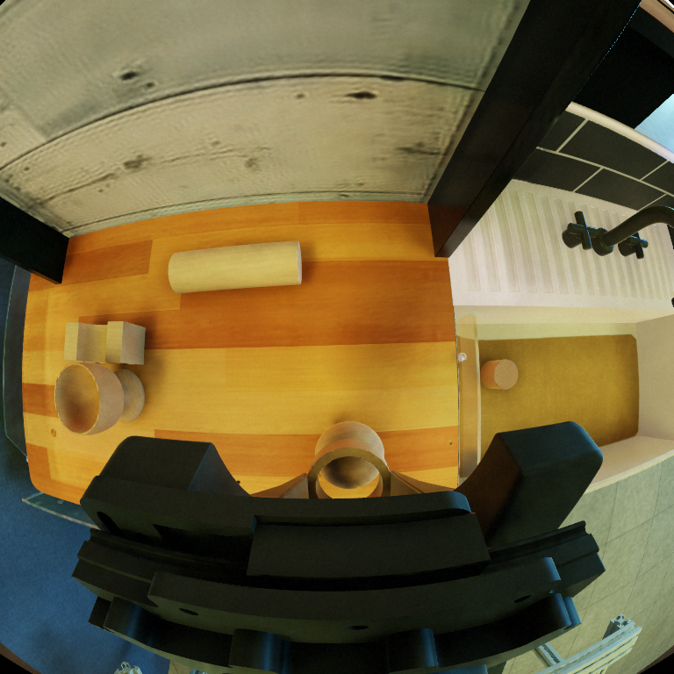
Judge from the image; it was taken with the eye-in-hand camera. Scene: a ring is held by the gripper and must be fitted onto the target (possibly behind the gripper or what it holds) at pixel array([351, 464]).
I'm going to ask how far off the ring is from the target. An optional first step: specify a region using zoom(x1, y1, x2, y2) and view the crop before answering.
zoom(280, 410, 420, 550)
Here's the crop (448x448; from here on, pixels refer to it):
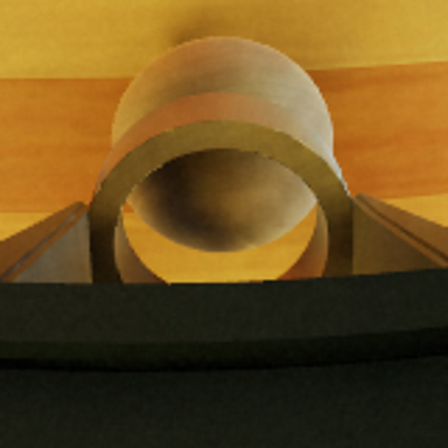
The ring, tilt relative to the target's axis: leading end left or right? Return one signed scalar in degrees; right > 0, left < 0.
+3
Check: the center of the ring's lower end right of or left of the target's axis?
left
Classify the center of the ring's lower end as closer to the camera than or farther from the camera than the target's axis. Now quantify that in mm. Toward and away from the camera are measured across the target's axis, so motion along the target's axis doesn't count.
farther, 5.1 mm
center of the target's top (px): [228, 173]
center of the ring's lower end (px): [219, 209]
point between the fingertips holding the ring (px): [214, 221]
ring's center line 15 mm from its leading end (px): [221, 246]
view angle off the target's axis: 16°
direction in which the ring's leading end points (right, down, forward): [0.02, 0.04, 1.00]
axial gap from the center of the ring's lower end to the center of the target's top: 3.2 mm
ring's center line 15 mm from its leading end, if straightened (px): [224, 239]
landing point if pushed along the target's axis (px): [218, 204]
